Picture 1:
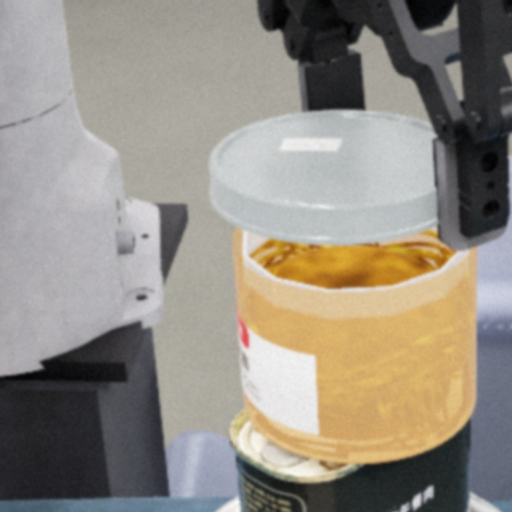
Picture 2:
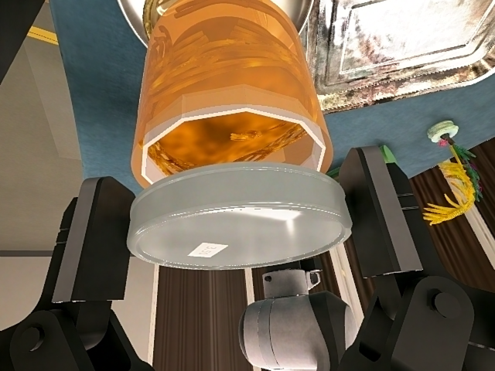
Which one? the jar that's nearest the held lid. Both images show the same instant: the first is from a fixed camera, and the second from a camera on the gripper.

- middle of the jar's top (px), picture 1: (353, 236)
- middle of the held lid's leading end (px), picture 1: (337, 190)
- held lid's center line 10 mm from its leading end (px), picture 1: (337, 162)
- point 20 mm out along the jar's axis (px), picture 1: (352, 182)
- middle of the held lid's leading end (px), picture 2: (240, 218)
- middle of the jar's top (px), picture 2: (235, 174)
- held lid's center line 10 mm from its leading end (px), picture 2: (242, 241)
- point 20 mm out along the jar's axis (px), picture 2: (238, 217)
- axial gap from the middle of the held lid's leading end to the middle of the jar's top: 18.7 mm
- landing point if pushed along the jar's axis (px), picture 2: (237, 180)
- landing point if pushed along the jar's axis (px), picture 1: (339, 240)
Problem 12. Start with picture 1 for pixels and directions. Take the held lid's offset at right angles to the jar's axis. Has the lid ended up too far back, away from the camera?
No
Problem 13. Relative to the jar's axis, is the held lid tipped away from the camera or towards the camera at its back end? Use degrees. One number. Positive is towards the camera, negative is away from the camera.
-2
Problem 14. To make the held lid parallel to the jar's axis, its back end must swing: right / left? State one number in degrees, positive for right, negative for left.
-1
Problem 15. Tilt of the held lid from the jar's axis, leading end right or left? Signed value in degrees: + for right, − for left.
-1
